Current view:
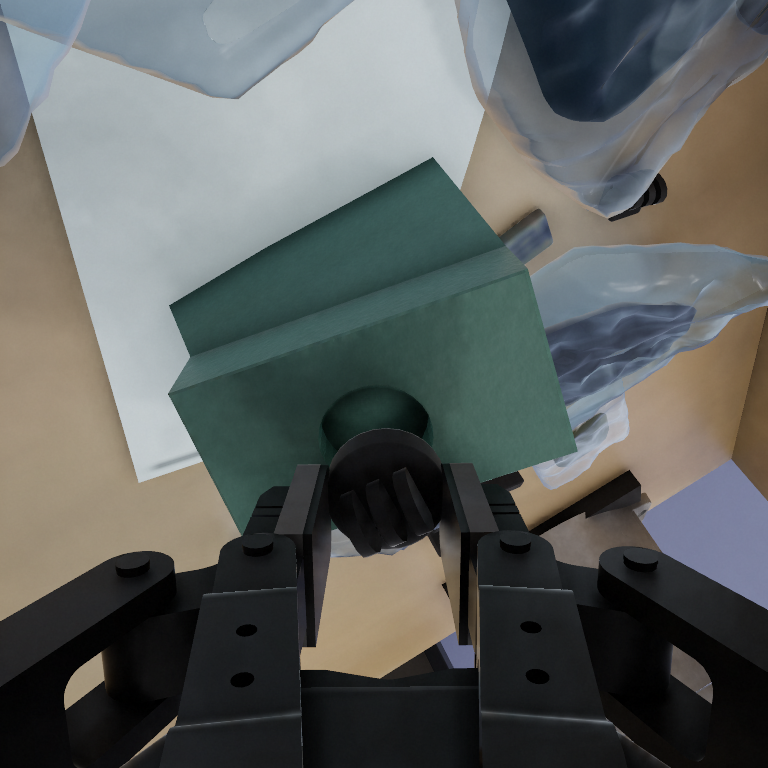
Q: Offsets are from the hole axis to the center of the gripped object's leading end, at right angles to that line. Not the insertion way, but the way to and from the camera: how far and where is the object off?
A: 5.3 mm too far from the camera
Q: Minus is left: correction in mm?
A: -1.6 mm
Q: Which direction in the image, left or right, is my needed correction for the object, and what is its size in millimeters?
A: Left, 1.6 mm
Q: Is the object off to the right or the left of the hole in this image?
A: The right
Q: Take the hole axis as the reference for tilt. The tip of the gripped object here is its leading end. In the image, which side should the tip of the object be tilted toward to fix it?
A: Left
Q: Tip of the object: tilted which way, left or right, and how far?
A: 2° to the right
